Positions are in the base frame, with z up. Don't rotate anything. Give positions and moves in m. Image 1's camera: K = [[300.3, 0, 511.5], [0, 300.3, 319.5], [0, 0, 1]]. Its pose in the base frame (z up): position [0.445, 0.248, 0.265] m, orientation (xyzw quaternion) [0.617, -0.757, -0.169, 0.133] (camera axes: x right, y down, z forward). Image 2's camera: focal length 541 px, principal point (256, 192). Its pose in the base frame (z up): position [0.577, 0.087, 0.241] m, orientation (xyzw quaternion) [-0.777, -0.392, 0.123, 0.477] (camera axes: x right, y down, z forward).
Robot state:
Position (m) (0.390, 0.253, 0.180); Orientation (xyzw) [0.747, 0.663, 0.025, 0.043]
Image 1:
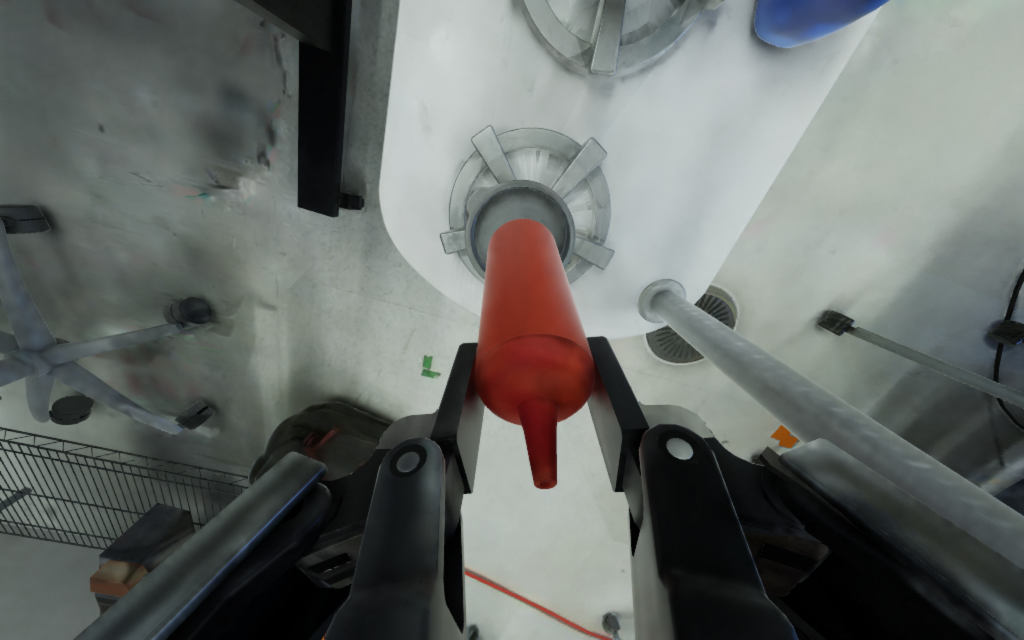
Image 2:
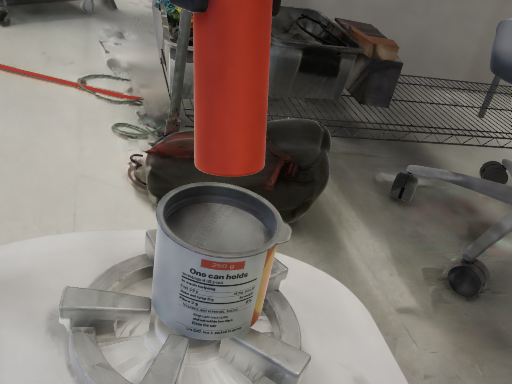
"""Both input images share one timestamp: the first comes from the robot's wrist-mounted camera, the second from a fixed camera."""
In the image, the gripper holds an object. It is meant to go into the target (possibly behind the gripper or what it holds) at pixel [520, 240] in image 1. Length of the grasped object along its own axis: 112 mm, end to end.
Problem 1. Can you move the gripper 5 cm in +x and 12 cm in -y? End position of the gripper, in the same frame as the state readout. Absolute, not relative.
(0.440, 0.133, 0.180)
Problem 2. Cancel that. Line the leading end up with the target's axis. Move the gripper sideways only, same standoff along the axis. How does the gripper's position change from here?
(0.000, 0.000, 0.000)
